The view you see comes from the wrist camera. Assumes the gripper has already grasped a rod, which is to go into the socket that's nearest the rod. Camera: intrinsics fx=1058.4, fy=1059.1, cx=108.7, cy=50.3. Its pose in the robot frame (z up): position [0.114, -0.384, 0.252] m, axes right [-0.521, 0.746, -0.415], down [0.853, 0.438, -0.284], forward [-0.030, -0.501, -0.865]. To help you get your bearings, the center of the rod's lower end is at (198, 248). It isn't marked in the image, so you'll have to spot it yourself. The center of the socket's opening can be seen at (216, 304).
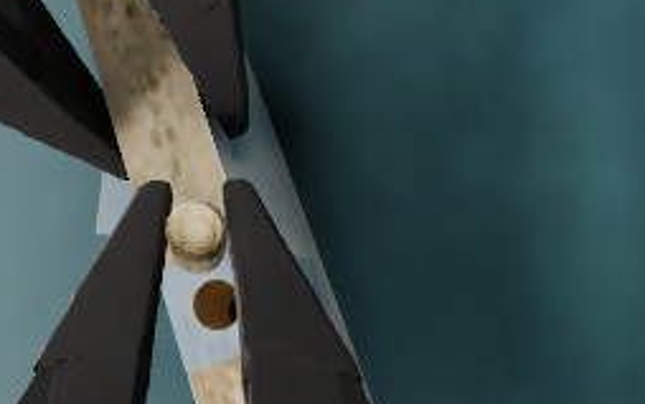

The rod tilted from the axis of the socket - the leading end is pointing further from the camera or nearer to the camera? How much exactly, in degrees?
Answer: Further, 19.1°

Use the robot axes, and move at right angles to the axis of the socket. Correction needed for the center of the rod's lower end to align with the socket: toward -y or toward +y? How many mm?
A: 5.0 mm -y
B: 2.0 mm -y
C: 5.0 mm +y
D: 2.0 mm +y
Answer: D

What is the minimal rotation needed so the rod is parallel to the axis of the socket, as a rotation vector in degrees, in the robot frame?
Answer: [17, 9, 0]

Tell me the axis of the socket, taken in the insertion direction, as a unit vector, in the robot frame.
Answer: [0.00, 0.00, -1.00]

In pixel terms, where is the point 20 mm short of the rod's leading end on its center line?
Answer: (197, 233)

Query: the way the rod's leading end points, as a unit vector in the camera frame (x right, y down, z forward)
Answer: [0.09, 0.27, 0.96]

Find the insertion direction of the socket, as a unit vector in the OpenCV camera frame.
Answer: [0.41, 0.28, 0.86]

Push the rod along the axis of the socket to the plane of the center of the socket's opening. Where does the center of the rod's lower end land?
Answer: (230, 259)
